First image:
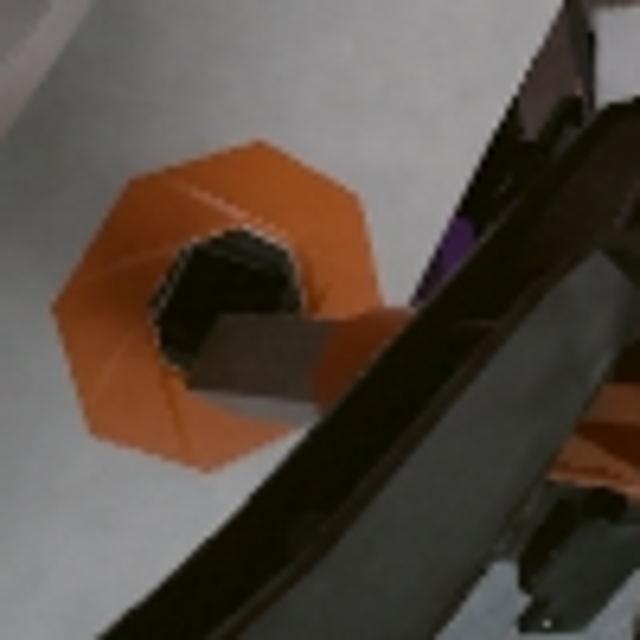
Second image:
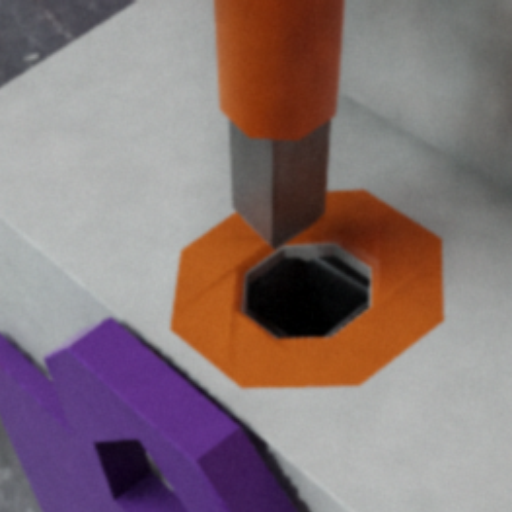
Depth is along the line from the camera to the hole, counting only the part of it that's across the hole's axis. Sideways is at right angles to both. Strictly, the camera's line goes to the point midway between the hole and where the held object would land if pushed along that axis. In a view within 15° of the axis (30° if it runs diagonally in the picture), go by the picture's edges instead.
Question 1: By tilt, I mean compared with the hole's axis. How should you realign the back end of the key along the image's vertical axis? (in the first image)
Tilt it down

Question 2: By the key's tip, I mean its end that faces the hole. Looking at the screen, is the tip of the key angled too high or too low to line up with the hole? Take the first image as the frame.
Too low

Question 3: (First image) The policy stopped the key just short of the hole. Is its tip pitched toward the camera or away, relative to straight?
Its tip is pitched toward the camera.

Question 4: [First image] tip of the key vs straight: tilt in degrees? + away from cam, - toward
-3°

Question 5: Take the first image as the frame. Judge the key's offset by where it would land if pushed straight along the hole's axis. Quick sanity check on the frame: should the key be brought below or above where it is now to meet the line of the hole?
Above

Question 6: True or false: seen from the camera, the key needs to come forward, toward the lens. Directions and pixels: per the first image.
False

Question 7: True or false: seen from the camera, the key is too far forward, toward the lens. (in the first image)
True
